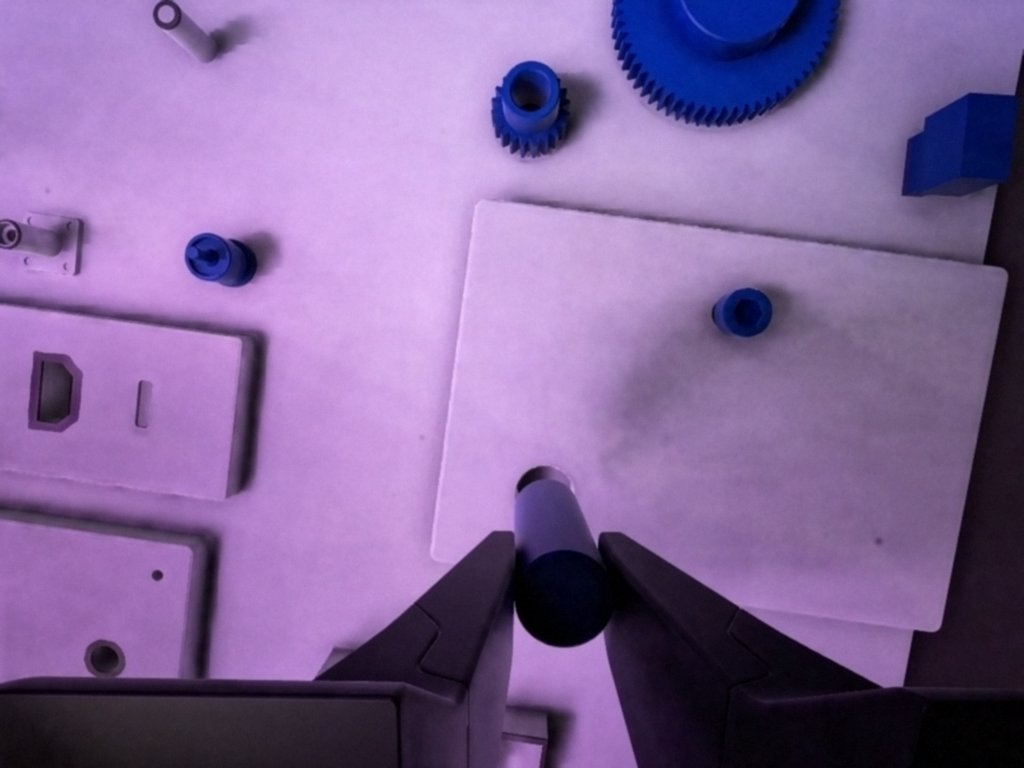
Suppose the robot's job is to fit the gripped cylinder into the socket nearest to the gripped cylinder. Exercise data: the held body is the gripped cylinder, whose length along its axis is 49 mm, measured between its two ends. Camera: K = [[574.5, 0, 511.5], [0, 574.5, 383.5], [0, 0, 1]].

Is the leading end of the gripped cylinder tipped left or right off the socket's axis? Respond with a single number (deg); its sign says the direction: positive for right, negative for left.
-1
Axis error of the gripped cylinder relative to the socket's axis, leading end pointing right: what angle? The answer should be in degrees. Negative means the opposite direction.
-1
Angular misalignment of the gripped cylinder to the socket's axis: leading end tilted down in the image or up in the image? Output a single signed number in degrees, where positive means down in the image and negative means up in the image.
0
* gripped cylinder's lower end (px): (546, 510)
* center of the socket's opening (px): (544, 494)
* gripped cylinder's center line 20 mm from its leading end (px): (551, 537)
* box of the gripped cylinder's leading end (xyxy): [513, 478, 579, 543]
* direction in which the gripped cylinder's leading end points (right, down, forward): [0.00, -0.06, 1.00]
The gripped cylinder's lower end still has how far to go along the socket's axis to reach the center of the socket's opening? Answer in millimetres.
Hard to tell when looking along the axis: roughly 19 to 37 mm. A look from the side would help.
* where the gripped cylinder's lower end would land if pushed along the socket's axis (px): (543, 484)
